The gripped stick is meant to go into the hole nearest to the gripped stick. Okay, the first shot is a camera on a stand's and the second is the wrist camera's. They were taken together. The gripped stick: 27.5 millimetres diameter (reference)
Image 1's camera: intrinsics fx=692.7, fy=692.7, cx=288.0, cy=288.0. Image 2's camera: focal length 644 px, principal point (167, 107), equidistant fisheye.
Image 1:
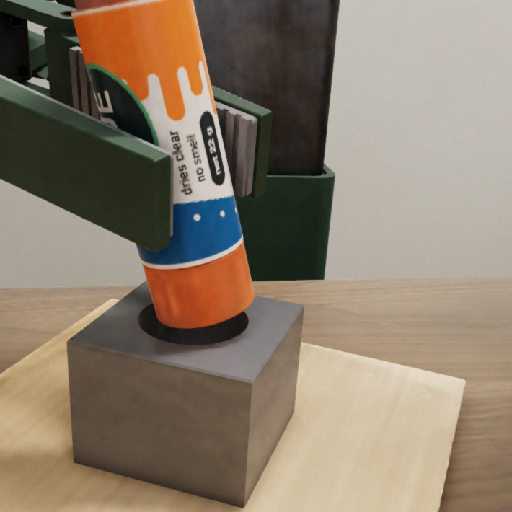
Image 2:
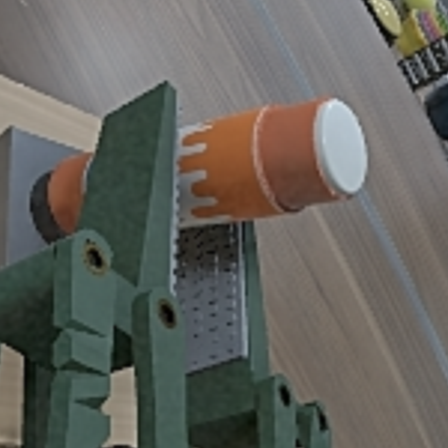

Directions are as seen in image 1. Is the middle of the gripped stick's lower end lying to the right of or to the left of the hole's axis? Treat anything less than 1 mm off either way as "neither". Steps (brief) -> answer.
Leading end at (206, 304), hole at (193, 318)
Gap along the axis ≈ 5.5 mm
Pushed straight in, it lands at (205, 322)
Its miss has a component of 11.8 px to the right
Scale that way ≈ 3.62 px/mm
Offset = 11.8 / 3.62 = 3.3 mm
Answer: Right

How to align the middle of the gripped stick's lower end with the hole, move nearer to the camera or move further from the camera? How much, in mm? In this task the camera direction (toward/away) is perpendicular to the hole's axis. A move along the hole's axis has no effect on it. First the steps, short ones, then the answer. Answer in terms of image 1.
Image 1: leading end at (206, 304), hole at (193, 318)
Image 2: leading end at (80, 197), hole at (69, 213)
Let g be the gap along the axis, d the offset away from image 1's camera, and s the offset to the right in image 1
s ≈ 3.3 mm
In image 1 it looks 3.9 mm out along the axis: 0.89 g + 0.45 d = 3.9
In image 2 it looks 5.9 mm out along the axis: 0.67 g - 0.72 d + 0.18 s = 5.9
Solving: g = 5.5 mm, d = -2.2 mm
Answer: Further, 2.2 mm

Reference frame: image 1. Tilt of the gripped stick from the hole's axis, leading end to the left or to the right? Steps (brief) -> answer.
Leading end at (206, 304)
50 mm back along its center line: (161, 123)
If it were straight, that would be at (212, 120)
The difference has a component of 50.6 px to the left
At about 4.13 px/mm, that's 50.6 / 4.13 = 12.3 mm
Its back end leans asin(12.3 / 50) = 14° that way, so its leading end points to the right
Answer: Right

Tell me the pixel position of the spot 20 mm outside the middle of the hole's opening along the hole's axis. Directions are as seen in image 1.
(195, 251)

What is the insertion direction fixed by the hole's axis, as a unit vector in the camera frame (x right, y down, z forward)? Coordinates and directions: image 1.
[-0.08, 0.91, 0.40]

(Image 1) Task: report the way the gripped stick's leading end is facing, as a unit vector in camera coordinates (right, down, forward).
[0.17, 0.90, 0.41]

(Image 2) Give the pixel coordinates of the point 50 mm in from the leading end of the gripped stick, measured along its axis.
(200, 175)

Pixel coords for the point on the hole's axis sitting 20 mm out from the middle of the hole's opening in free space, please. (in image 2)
(106, 191)

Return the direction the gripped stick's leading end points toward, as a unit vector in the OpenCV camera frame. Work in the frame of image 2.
[-0.74, 0.21, 0.64]

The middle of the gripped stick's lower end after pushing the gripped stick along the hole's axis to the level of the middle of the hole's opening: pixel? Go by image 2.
(71, 203)
